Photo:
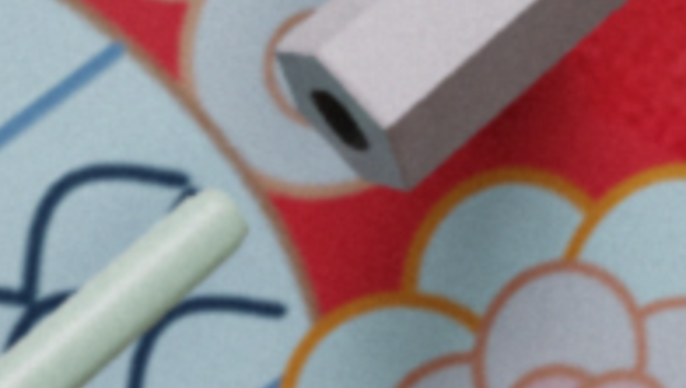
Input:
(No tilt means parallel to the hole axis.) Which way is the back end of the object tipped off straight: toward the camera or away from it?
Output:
The back end is tipped toward the camera.
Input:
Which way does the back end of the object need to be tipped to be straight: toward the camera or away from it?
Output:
The back end needs to be tipped away from the camera.
